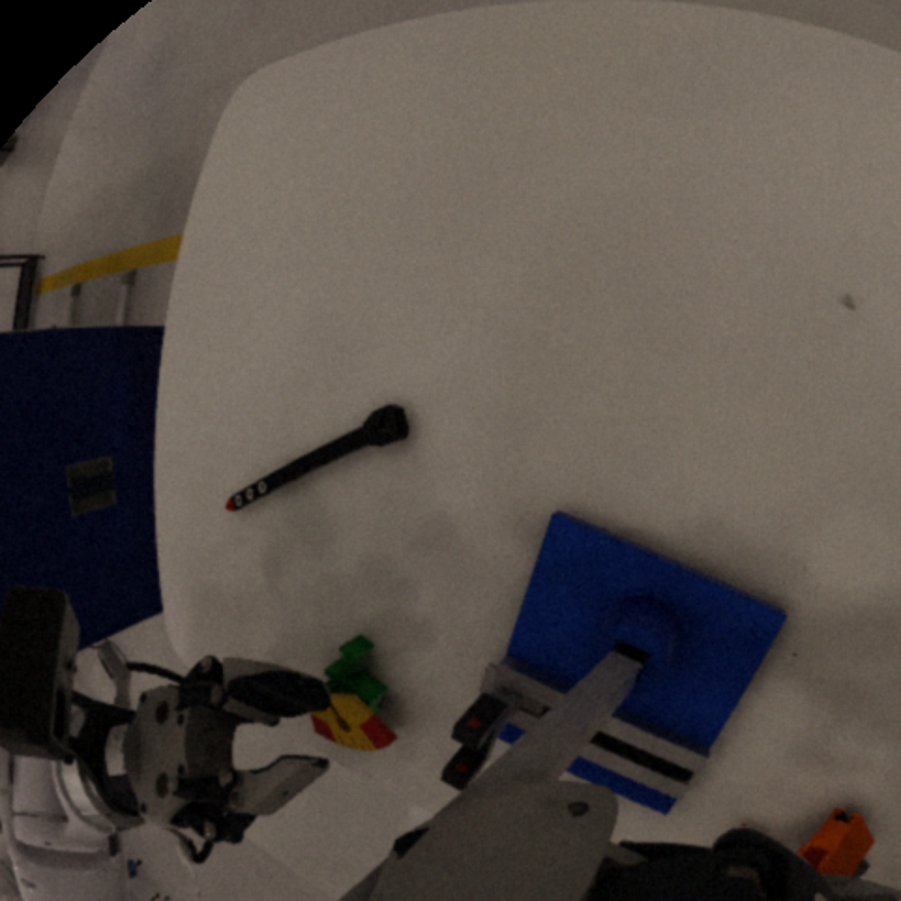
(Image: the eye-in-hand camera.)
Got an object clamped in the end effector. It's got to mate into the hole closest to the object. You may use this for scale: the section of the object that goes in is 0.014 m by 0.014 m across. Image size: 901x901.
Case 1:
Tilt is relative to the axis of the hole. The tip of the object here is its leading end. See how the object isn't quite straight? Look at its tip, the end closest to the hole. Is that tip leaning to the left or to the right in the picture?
Right
